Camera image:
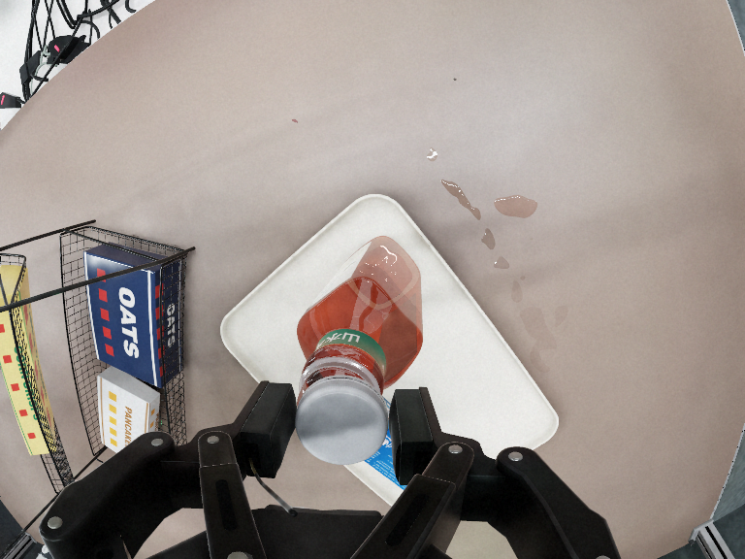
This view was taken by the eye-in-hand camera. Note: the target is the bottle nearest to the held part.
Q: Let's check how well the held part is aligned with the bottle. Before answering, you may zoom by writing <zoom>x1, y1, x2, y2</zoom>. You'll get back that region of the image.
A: <zoom>240, 320, 410, 490</zoom>
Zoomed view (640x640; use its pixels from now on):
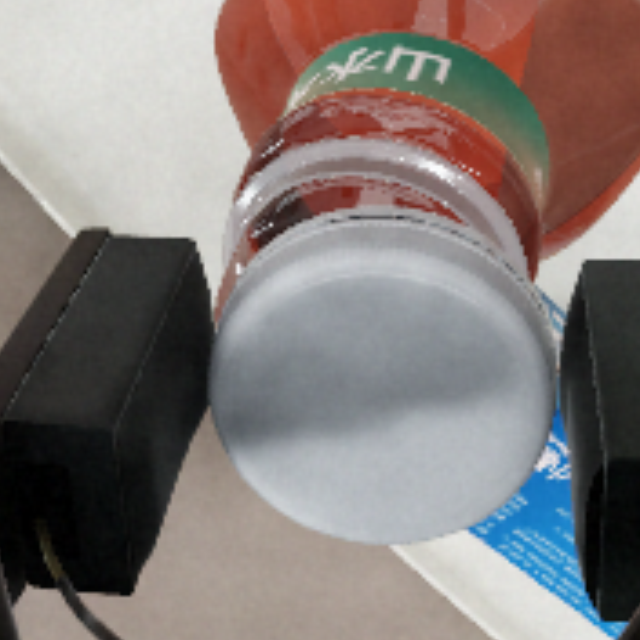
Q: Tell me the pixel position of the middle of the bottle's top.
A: [352, 338]
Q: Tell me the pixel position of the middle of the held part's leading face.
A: [386, 361]
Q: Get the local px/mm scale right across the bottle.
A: 8.2
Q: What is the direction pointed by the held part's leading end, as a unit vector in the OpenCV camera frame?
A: [0.00, -0.12, 0.99]
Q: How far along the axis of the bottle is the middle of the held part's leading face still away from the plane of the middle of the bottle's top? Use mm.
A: 6.7 mm
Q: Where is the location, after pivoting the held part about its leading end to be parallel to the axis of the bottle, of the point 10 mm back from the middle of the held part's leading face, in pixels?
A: [370, 413]
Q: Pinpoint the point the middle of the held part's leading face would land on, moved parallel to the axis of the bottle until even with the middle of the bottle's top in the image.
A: [396, 330]
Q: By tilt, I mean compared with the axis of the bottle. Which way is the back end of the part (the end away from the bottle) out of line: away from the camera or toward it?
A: Toward it
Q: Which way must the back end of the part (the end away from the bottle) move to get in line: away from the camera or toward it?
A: Away from the camera
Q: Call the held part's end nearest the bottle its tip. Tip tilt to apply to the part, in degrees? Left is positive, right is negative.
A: -3.2°
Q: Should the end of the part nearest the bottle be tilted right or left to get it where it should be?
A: right
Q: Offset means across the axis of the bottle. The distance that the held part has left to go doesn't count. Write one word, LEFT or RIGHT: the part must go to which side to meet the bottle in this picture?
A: LEFT
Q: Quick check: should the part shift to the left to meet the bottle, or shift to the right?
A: It should shift to the left.
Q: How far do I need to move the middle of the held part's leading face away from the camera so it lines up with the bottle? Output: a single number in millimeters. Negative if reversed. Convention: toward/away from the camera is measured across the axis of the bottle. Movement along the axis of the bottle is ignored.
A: 3.4
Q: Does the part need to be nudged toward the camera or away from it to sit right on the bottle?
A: Away from it
